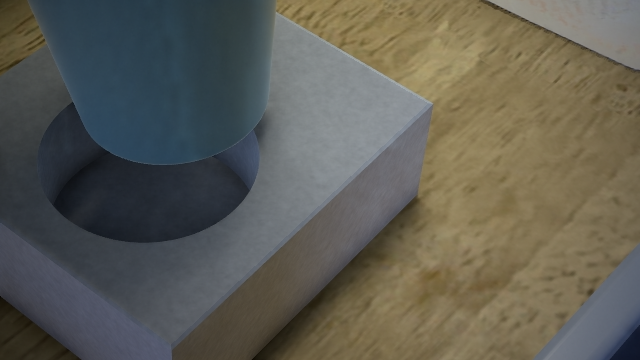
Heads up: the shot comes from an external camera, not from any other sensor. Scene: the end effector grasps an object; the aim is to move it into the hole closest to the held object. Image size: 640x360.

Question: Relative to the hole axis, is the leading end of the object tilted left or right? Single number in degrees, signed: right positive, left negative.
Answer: 5
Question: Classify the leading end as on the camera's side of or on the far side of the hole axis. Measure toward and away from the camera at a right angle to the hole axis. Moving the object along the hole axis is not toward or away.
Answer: far side
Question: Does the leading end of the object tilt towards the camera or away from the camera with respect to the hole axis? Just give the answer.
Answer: towards
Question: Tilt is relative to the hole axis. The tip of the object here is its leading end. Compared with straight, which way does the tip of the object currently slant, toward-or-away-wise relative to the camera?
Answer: Toward the camera
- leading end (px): [176, 104]
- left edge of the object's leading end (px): [83, 115]
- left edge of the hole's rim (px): [36, 161]
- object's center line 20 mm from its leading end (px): [166, 48]
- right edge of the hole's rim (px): [259, 149]
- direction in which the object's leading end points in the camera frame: [0.05, 0.71, 0.70]
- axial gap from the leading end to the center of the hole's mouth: 4.6 mm
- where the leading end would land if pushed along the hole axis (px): [176, 115]
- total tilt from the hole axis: 8°
